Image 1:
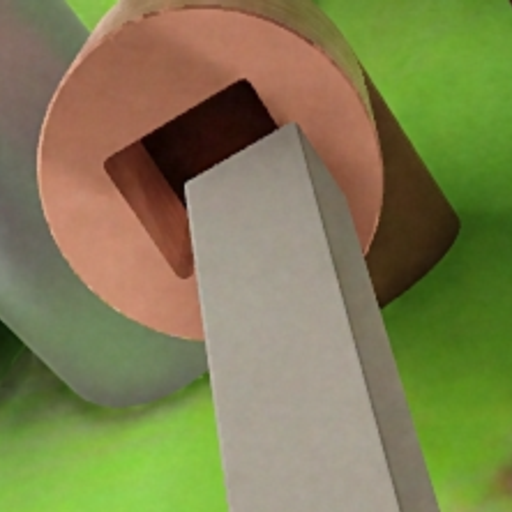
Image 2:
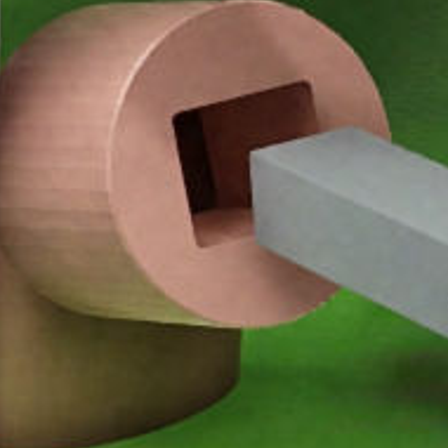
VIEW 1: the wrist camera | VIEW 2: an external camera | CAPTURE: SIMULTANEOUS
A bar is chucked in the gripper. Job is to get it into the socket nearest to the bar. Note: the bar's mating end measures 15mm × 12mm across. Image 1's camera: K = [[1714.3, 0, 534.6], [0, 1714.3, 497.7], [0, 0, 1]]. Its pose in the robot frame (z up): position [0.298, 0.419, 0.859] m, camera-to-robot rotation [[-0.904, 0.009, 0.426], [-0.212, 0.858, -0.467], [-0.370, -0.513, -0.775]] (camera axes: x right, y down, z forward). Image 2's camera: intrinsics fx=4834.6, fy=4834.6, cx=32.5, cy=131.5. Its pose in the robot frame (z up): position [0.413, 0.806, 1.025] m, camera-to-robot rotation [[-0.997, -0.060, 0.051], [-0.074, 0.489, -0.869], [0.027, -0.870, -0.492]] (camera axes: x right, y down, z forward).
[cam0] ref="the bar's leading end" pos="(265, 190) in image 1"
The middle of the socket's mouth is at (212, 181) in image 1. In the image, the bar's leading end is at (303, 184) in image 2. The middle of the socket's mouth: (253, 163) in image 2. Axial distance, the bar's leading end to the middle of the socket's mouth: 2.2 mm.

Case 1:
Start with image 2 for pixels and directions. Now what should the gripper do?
Tilt the bar's back end 13 degrees toward the top of the picture and 2 degrees nearer to the camera, pivoting on its leading end. Move the bar 2.2 mm toward the top of the picture and 5.7 mm nearer to the camera. Then push it straight in.

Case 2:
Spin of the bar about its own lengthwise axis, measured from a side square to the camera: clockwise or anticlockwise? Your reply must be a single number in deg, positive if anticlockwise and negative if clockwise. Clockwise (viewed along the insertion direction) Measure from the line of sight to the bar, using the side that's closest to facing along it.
34

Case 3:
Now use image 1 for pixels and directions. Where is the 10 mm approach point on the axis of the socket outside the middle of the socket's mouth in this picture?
(209, 202)

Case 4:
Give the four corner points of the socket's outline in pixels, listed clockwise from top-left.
(99, 162), (246, 75), (323, 199), (181, 282)

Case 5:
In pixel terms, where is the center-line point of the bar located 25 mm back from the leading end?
(288, 296)

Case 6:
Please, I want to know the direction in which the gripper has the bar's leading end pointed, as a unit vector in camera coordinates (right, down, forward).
[-0.22, -0.58, 0.79]

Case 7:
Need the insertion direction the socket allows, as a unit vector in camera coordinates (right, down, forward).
[-0.13, -0.41, 0.90]

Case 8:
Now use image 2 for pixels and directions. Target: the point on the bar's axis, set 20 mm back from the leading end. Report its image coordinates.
(392, 225)

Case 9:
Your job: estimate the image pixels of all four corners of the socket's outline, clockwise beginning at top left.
(170, 114), (309, 78), (335, 212), (197, 250)

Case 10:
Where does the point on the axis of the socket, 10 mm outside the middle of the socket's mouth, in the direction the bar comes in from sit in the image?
(295, 165)

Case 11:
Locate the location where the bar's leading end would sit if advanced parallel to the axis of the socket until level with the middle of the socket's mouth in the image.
(294, 183)

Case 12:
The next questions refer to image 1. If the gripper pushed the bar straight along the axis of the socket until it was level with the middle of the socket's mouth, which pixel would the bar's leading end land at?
(266, 186)
